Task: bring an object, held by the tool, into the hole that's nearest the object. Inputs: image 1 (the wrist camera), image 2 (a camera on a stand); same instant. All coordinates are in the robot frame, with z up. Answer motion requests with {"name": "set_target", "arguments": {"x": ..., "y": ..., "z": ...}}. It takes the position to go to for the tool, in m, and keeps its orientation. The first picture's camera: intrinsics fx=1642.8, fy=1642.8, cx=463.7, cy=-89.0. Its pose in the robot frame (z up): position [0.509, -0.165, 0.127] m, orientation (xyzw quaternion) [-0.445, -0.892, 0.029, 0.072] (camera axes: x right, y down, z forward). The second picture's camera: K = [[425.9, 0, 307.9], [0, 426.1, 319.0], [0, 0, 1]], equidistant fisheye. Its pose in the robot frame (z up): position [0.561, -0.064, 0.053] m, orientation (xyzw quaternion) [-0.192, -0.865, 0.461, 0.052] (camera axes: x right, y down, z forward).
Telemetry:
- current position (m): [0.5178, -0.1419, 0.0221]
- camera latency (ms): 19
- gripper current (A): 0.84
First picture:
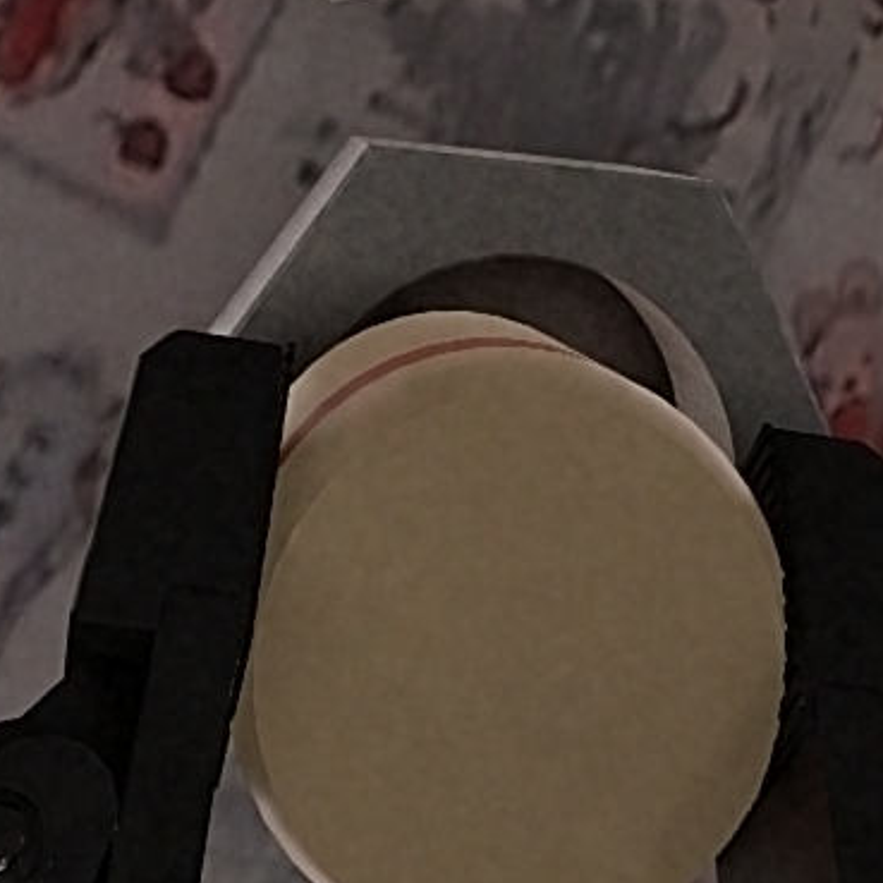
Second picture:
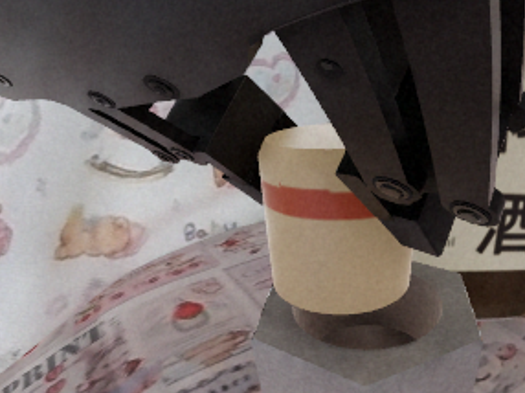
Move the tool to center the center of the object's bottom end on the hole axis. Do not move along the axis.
{"name": "set_target", "arguments": {"x": 0.5133, "y": -0.1384, "z": 0.0221}}
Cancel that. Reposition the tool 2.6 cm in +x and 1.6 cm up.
{"name": "set_target", "arguments": {"x": 0.5438, "y": -0.1419, "z": 0.0381}}
